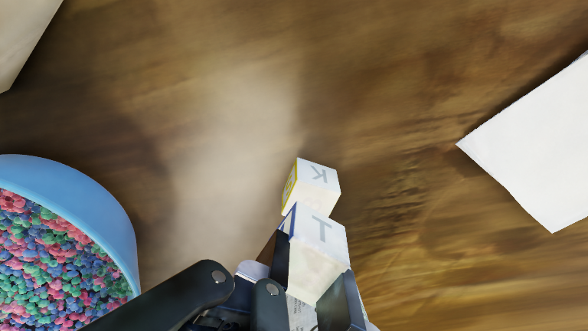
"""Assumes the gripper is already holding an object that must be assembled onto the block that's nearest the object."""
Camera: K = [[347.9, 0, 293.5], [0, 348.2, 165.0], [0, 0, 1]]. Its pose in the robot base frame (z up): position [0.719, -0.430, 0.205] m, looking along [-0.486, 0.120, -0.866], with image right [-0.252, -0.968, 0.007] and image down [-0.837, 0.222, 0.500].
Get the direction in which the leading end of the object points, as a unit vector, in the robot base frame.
[-0.13, -0.02, -0.99]
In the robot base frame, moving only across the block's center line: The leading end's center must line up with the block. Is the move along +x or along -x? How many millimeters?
-x, 7.8 mm
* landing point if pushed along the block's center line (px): (304, 195)
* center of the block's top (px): (310, 204)
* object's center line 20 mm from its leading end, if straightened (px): (307, 261)
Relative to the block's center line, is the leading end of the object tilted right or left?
right
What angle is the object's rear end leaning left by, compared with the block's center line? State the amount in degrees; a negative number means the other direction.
3
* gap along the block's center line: 34.7 mm
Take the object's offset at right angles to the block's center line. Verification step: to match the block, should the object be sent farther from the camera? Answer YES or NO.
YES
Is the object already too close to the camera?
Yes
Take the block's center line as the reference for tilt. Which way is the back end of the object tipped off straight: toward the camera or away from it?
The back end is tipped toward the camera.
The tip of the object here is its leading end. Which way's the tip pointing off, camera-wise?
Away from the camera.
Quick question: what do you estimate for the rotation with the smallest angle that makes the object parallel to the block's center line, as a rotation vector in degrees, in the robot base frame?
[1, -7, 0]
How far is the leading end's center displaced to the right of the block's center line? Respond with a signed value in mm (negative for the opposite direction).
-3.8
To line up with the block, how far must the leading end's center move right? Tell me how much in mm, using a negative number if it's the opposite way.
3.8
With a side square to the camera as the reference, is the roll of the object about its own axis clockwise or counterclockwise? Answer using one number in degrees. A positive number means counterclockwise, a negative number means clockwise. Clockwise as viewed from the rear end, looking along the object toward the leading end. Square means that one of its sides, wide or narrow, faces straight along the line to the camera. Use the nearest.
-31
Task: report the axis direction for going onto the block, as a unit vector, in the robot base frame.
[0.00, 0.00, -1.00]
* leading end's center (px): (306, 233)
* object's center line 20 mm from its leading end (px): (305, 257)
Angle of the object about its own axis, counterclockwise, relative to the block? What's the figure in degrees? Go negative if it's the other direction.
-10
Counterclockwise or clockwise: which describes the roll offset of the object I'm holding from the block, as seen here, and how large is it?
Clockwise, 10°.
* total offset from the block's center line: 8.2 mm
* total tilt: 7°
